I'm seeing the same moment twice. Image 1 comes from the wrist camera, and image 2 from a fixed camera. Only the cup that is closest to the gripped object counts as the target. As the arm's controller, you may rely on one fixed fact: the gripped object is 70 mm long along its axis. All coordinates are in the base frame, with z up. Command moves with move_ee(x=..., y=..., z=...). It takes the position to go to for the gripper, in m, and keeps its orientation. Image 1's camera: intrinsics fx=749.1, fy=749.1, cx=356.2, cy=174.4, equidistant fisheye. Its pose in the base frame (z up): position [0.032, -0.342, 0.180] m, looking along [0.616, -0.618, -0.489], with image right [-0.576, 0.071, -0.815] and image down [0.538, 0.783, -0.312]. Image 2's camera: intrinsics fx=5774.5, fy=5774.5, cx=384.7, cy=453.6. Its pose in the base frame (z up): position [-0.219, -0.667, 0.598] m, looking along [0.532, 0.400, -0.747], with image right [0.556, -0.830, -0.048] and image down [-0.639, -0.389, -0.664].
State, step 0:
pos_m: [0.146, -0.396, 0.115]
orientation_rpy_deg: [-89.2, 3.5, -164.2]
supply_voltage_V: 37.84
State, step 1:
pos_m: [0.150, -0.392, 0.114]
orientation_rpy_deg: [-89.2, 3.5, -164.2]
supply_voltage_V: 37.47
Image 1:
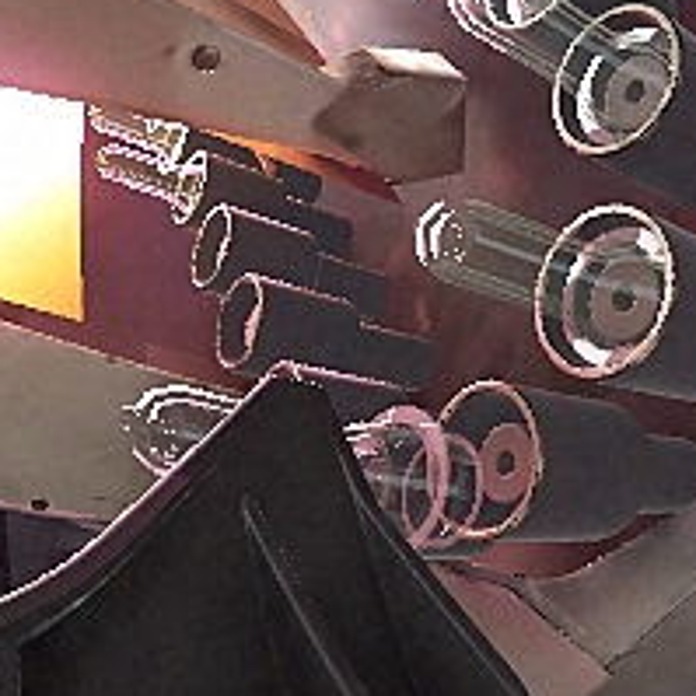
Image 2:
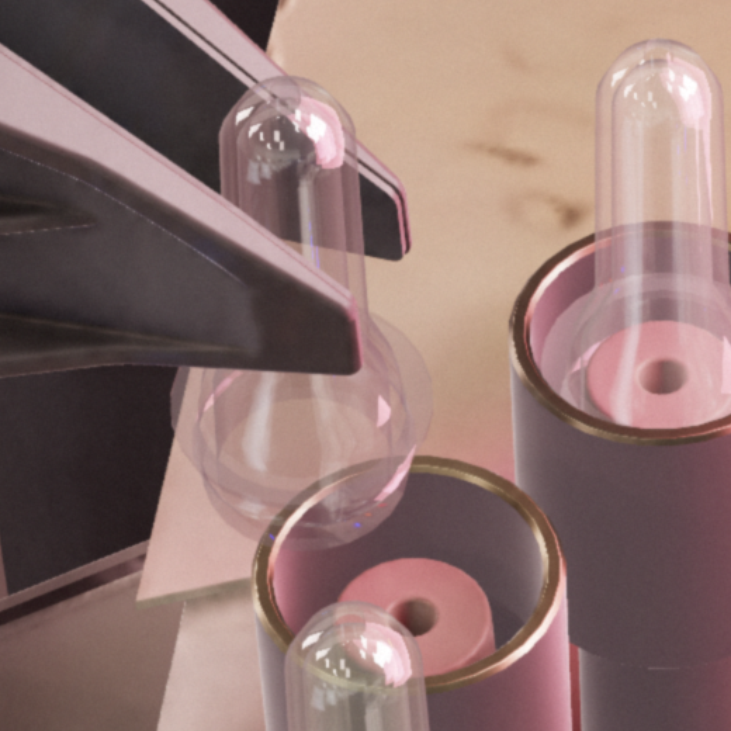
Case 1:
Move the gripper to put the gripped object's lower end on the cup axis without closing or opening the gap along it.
move_ee(x=0.156, y=-0.402, z=0.114)
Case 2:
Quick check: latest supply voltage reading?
37.47 V
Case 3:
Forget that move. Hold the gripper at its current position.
move_ee(x=0.150, y=-0.392, z=0.114)
